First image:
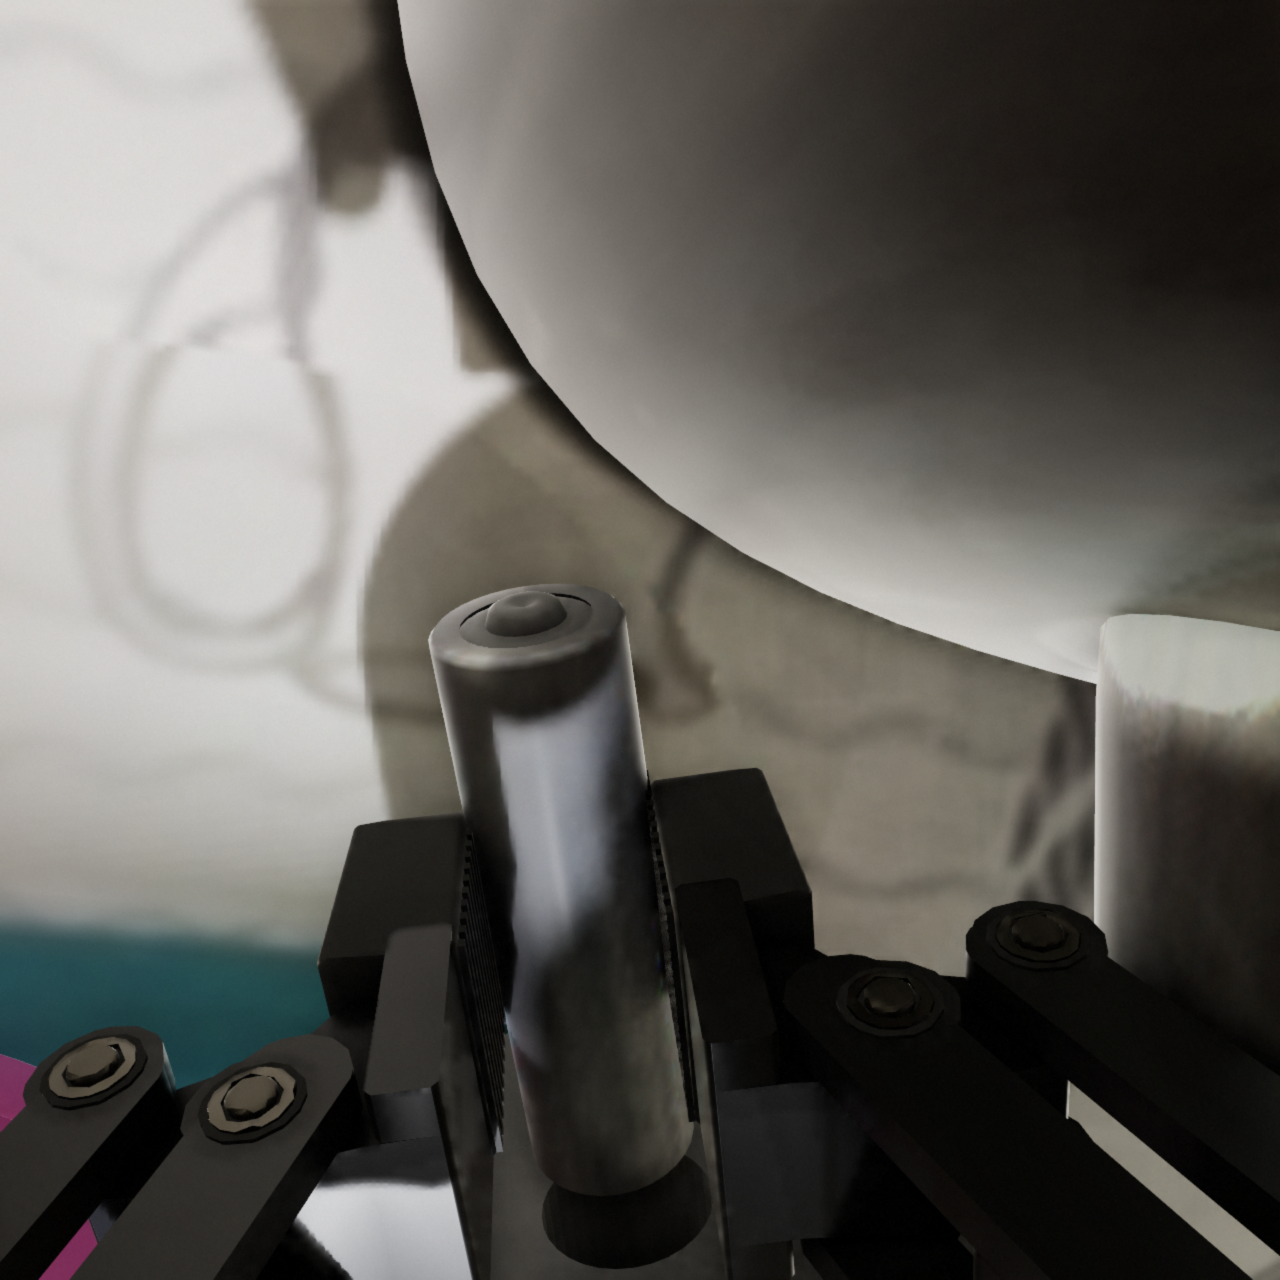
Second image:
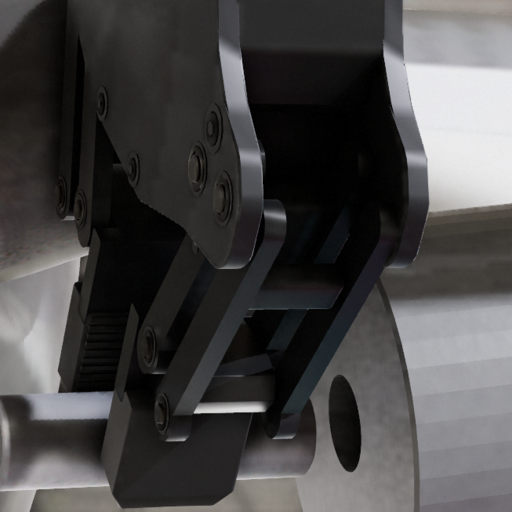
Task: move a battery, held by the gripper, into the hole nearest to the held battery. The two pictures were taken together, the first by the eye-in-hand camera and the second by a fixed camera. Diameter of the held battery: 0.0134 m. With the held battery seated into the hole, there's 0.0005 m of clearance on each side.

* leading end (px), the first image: [613, 1134]
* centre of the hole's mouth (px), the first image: [627, 1202]
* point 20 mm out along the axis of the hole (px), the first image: [598, 997]
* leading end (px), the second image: [300, 430]
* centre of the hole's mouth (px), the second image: [344, 423]
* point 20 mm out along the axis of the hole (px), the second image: [214, 439]
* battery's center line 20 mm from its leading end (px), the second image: [172, 436]
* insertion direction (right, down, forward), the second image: [0.94, -0.10, 0.32]
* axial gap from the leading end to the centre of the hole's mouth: 6.9 mm
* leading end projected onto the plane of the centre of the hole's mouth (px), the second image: [345, 425]
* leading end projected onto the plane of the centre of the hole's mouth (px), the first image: [623, 1203]
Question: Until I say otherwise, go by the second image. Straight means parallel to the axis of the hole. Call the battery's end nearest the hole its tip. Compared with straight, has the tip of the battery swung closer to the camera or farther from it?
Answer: farther
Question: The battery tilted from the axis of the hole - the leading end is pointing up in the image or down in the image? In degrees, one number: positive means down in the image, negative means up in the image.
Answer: 4
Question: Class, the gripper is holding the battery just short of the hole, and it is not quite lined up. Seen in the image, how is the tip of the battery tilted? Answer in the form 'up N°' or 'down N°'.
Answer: down 4°
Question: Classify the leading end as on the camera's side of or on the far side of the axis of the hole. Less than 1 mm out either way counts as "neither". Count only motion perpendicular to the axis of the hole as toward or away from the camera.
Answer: neither
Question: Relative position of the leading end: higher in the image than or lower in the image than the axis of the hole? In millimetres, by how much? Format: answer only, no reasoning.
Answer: 0.2 mm lower
